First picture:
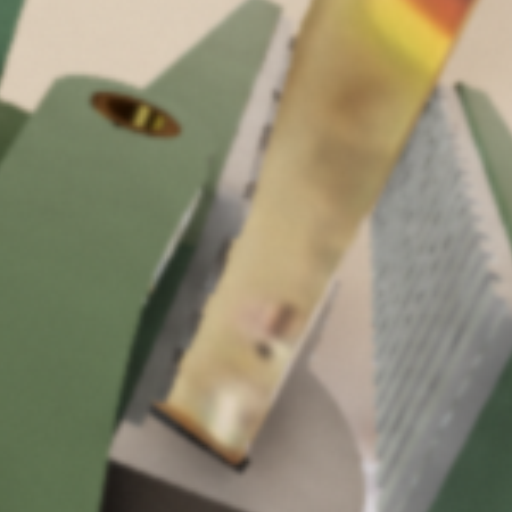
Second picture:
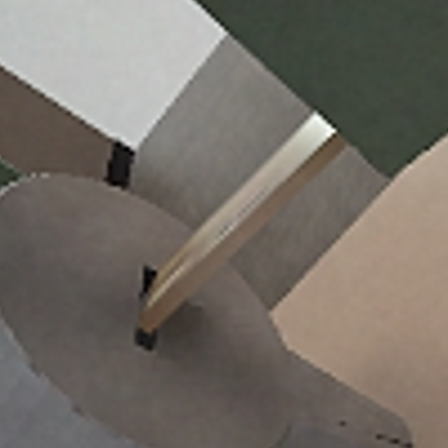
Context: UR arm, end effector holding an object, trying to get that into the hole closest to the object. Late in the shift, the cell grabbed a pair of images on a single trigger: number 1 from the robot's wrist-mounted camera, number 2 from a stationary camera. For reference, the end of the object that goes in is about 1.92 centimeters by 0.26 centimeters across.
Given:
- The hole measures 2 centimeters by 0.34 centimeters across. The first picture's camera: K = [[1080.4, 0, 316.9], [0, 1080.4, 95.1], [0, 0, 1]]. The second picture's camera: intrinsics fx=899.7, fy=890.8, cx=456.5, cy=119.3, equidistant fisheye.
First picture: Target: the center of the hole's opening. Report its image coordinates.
(192, 432)
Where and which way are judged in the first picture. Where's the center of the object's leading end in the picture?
(191, 428)
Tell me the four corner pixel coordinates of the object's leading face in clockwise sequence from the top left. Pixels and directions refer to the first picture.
(142, 395), (152, 389), (242, 462), (233, 470)
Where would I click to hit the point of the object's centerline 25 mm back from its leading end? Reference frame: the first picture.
(249, 303)
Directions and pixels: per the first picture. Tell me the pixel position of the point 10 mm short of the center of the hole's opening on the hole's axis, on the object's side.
(213, 388)
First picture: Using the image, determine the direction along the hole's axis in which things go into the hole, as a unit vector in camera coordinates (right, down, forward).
[-0.38, 0.80, 0.46]
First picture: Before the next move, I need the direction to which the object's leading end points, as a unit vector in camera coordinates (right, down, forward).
[-0.38, 0.85, 0.36]
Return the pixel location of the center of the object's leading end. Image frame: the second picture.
(151, 303)
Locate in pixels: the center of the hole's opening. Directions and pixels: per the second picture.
(148, 307)
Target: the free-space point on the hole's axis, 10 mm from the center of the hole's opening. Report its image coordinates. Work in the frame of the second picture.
(182, 266)
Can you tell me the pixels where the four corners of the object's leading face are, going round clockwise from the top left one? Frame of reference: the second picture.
(156, 271), (168, 281), (144, 338), (131, 328)
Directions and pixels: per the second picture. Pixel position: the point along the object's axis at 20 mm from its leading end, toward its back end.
(232, 222)
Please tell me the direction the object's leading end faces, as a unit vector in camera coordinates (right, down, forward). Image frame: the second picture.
[-0.72, 0.68, 0.14]
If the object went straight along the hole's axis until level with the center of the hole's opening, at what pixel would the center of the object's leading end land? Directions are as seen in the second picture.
(149, 305)
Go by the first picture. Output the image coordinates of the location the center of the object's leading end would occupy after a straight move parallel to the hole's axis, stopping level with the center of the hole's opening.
(190, 431)
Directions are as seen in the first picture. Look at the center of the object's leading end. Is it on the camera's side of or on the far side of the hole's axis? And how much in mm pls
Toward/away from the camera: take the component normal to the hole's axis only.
0.0 mm
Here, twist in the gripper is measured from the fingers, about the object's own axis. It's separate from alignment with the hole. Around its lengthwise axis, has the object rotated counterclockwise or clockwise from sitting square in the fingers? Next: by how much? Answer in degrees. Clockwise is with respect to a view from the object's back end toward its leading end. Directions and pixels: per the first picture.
26 degrees clockwise
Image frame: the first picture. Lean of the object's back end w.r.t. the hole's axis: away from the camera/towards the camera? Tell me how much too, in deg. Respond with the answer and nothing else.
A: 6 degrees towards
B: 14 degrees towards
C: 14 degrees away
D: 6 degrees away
D
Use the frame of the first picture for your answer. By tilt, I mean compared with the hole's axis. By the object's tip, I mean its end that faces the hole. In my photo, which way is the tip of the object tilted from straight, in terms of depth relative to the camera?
Toward the camera
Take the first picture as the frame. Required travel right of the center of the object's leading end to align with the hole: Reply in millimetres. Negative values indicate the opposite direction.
0.3
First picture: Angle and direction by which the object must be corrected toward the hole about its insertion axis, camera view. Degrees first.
11° counterclockwise
